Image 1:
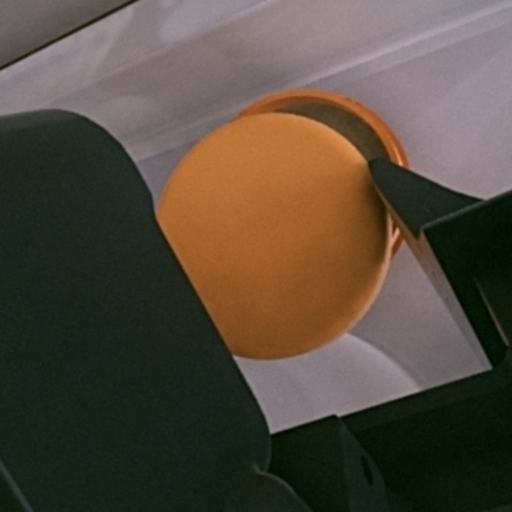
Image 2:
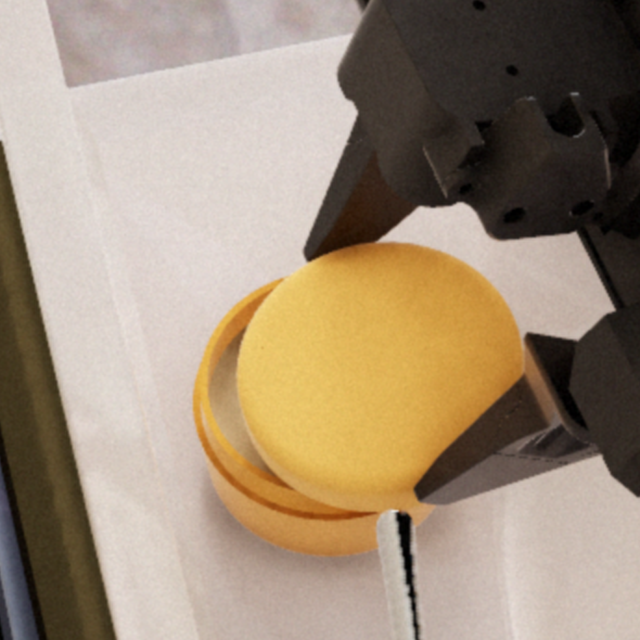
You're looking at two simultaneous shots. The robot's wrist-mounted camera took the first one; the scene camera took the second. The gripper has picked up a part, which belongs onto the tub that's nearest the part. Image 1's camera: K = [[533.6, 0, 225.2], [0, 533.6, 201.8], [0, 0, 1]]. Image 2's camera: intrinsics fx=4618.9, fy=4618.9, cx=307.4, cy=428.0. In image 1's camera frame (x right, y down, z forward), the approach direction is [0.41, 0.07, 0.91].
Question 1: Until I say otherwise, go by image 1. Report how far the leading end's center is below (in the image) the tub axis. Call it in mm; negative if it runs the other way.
15
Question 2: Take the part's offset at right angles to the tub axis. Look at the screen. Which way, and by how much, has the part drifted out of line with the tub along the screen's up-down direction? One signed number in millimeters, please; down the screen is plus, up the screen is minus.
+15 mm
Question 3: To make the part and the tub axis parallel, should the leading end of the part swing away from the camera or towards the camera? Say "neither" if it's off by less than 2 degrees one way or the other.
away
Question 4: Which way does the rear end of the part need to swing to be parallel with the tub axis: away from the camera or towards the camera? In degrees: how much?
towards, 3 degrees
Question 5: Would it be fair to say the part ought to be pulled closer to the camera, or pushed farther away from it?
pulled
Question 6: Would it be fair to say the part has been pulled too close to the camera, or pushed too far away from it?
pushed
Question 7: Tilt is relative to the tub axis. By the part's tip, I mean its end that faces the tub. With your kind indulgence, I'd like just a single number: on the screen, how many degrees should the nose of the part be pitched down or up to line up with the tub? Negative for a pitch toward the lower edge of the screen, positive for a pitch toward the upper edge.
+6°
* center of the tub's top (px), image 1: (293, 192)
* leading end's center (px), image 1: (270, 236)
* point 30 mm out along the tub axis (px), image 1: (261, 183)
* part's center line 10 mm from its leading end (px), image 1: (258, 231)
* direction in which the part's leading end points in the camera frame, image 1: [0.43, 0.19, 0.88]
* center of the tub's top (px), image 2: (329, 380)
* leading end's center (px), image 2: (383, 385)
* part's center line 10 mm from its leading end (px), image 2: (379, 366)
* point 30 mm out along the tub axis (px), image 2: (328, 319)
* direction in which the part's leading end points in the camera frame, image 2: [0.13, 0.48, 0.87]
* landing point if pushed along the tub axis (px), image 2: (383, 399)
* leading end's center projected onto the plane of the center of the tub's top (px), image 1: (277, 236)
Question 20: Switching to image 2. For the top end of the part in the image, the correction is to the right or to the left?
right
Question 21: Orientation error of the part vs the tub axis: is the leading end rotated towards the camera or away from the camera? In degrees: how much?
away, 1 degree
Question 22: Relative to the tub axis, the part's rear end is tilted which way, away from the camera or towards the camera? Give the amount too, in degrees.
towards, 1 degree
